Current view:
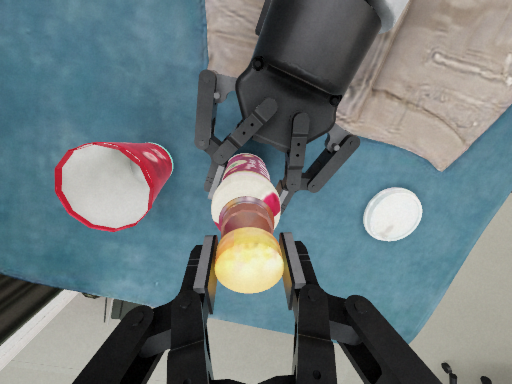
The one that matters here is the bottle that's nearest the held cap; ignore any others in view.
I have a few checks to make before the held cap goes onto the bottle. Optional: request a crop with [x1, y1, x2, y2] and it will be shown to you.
[200, 160, 330, 290]
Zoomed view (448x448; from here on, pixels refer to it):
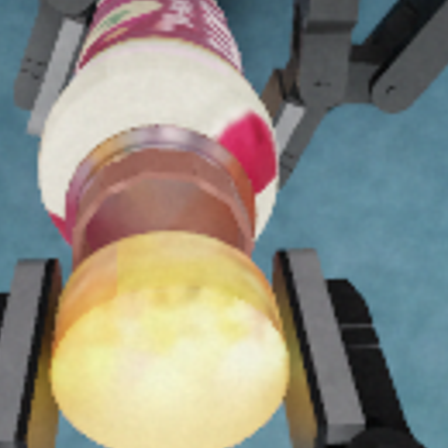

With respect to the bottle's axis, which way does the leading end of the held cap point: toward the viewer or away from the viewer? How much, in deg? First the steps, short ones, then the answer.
Leading end at (166, 314)
10 mm back along its center line: (167, 355)
If it were straight, that would be at (168, 348)
The difference has a component of 7.3 px away from the viewer
At about 5.16 px/mm, that's 7.3 / 5.16 = 1.4 mm
Its back end leans asin(1.4 / 10) = 8° that way, so its leading end points toward the viewer
Answer: 8 deg toward

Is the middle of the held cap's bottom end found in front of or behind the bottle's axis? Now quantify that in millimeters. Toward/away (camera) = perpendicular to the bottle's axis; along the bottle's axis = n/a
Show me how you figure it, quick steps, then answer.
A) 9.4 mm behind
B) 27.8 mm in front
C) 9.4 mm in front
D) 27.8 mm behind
Leading end at (166, 314), bottle at (162, 255)
Gap along the axis ≈ 4.4 mm
Pushed straight on, it lands at (165, 301)
Its miss has a component of 45.7 px away from the viewer
Scale that way ≈ 4.87 px/mm
Offset = 45.7 / 4.87 = 9.4 mm
Answer: A

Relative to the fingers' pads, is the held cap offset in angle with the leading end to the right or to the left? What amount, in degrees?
0 deg

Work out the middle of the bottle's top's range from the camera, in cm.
14.1 cm

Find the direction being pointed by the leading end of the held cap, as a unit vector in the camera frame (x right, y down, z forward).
[-0.05, -0.43, 0.90]

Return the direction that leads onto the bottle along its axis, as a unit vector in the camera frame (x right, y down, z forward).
[-0.06, -0.30, 0.95]
